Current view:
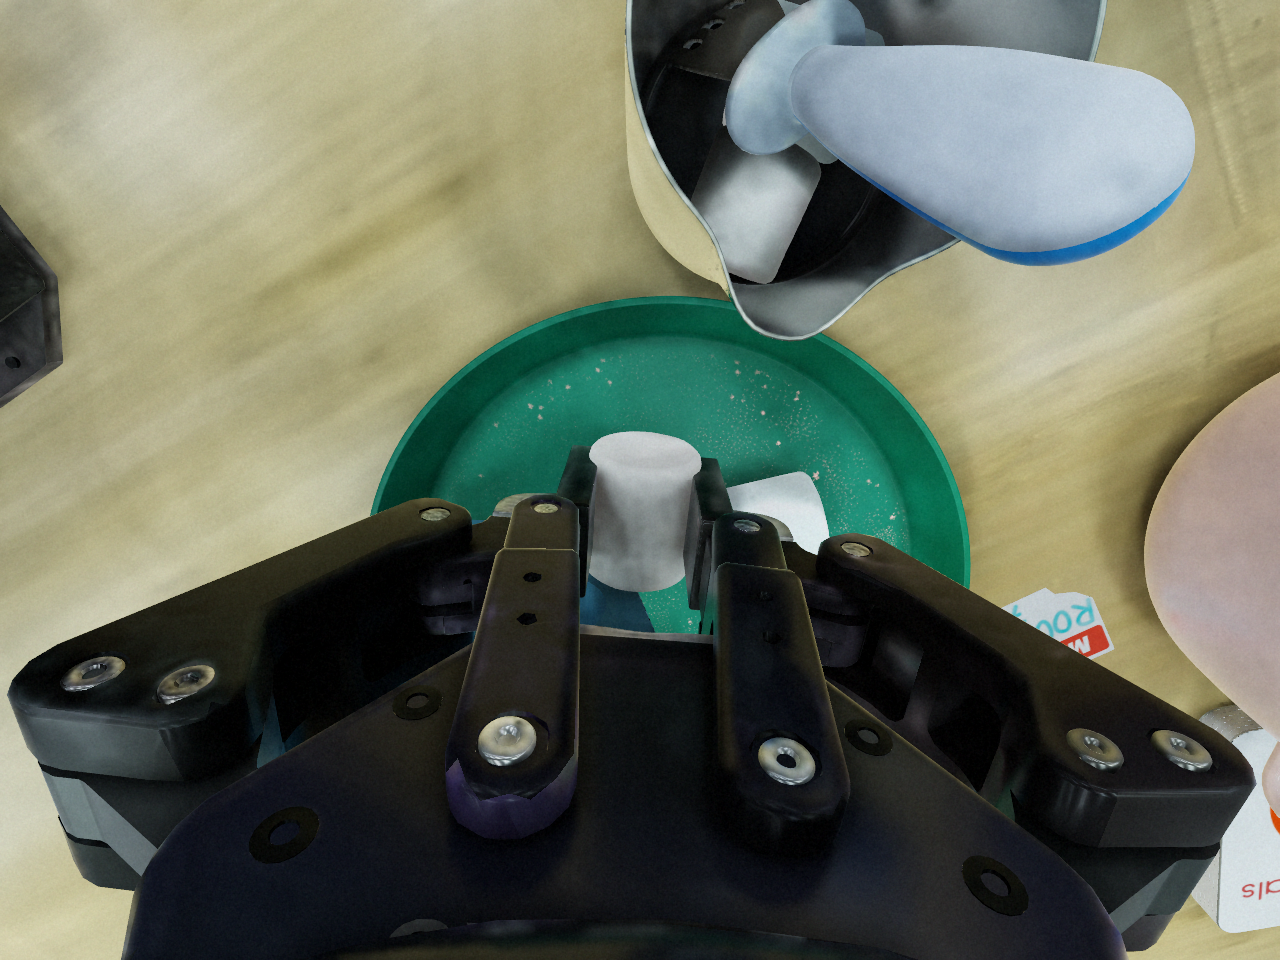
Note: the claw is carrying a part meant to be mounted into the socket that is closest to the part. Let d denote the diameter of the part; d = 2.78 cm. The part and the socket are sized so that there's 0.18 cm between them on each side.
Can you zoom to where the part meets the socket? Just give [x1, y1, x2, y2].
[340, 320, 840, 820]
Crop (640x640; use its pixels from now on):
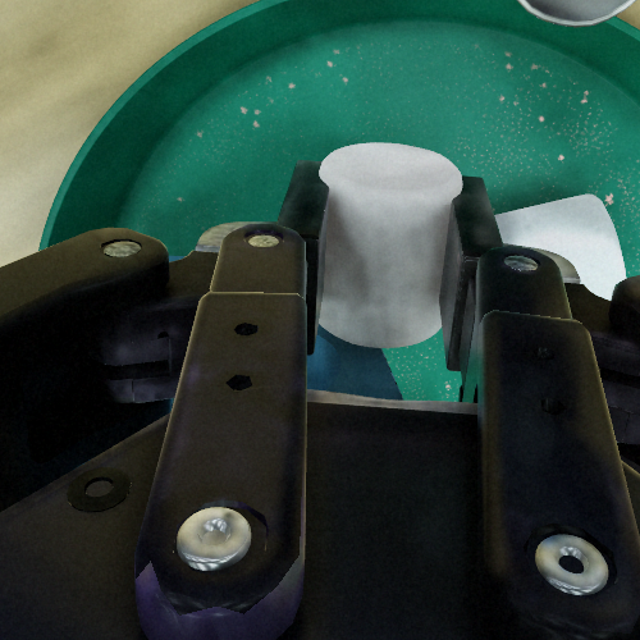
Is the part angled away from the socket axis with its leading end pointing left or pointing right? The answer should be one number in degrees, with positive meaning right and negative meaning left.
1
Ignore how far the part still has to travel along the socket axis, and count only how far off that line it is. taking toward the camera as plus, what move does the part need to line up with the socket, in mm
+14.6 mm
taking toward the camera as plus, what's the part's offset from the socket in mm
-14.6 mm
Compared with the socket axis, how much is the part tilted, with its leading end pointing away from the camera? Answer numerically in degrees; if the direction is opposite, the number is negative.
7
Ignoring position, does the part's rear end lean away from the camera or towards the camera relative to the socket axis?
towards
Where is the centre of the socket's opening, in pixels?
(256, 360)
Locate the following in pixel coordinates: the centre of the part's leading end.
(378, 312)
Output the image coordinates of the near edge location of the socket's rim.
(245, 408)
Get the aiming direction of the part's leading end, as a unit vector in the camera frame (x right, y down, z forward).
[-0.08, 0.90, 0.42]
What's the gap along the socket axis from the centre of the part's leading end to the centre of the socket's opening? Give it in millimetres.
4.3 mm
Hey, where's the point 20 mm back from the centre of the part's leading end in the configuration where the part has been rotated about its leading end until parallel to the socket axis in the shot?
(387, 219)
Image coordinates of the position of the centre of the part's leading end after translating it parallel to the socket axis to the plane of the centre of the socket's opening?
(376, 331)
